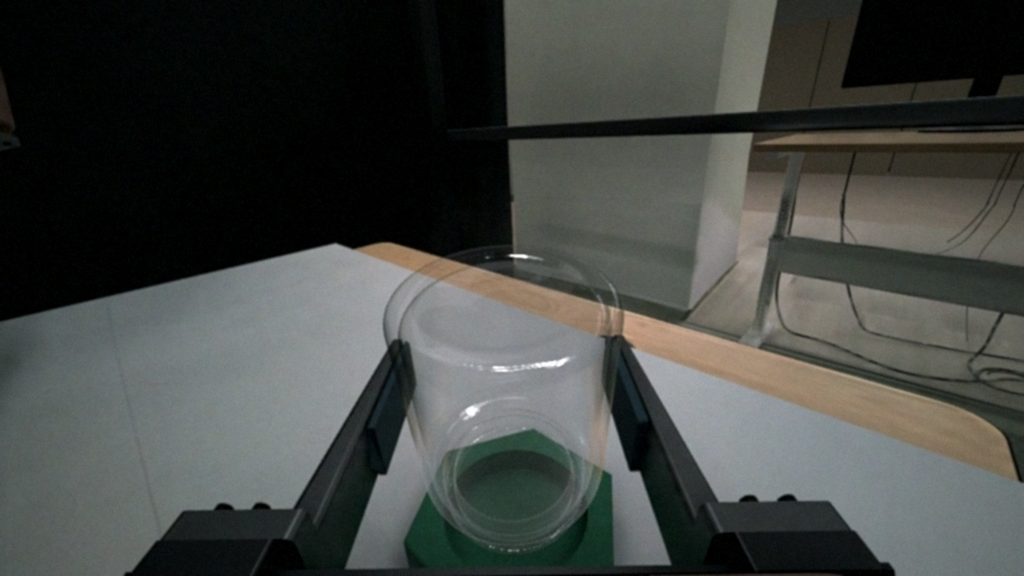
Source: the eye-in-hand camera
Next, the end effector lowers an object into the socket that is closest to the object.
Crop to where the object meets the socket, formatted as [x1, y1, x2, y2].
[310, 116, 770, 576]
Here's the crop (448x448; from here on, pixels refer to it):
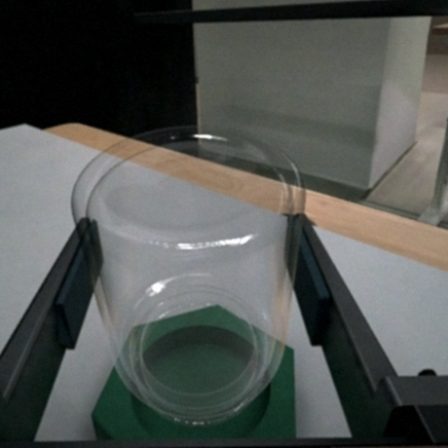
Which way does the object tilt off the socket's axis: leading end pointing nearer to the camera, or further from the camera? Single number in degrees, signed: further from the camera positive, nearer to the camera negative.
+9
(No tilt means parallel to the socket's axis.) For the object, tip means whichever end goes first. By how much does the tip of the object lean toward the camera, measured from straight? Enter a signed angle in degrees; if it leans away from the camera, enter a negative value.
-9°
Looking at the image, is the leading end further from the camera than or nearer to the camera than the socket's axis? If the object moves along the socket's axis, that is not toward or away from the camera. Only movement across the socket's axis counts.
further
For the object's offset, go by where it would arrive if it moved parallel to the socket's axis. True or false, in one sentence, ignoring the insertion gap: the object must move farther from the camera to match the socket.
False, it must not move farther from the camera.
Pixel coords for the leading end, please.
[199, 355]
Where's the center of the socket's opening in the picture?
[199, 378]
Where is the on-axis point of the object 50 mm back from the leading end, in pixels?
[194, 282]
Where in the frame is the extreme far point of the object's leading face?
[196, 301]
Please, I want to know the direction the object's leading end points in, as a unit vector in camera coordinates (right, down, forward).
[0.04, 0.85, 0.53]
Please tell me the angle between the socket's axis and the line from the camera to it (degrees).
38°
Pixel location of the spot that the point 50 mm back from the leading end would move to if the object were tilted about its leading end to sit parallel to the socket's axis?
[194, 267]
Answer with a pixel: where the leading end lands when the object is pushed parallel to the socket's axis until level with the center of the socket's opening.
[199, 369]
